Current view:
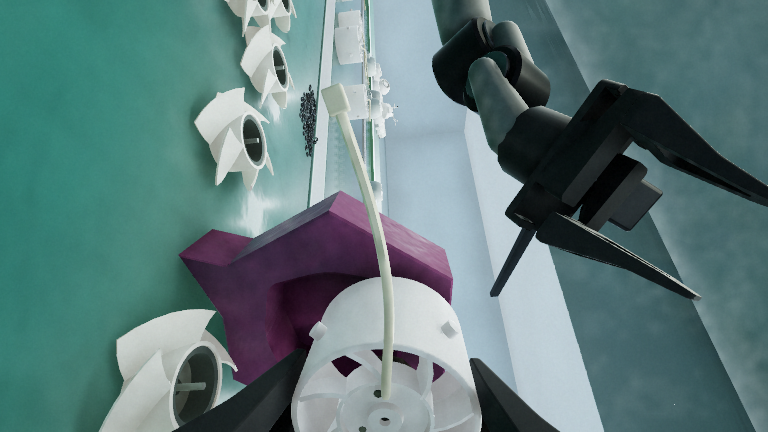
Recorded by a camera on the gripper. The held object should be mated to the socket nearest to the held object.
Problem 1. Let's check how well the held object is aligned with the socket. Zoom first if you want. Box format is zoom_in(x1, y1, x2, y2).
zoom_in(190, 22, 600, 432)
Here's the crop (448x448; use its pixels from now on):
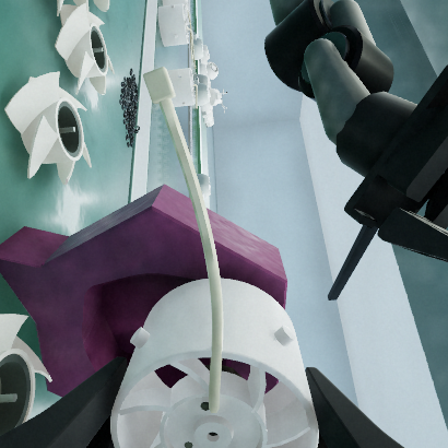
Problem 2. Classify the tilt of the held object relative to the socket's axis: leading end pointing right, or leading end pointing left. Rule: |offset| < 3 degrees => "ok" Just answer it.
ok
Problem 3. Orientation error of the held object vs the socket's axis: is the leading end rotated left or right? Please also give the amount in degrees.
1 degree right
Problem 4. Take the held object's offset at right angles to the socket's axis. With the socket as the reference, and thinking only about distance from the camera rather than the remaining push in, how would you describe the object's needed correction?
Further from the camera
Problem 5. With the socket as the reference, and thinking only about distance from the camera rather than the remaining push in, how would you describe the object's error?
Closer to the camera than the target
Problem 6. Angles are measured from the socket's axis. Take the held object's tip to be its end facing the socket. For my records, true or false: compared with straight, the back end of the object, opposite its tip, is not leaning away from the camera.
True
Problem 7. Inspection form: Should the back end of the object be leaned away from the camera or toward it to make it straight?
The back end should be leaned 2° away from the camera.
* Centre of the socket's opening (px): [158, 341]
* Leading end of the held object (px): [218, 347]
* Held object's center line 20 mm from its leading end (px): [215, 395]
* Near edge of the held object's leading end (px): [230, 279]
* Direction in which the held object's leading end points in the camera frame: [0.06, -0.31, 0.95]
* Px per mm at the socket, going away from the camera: 2.4
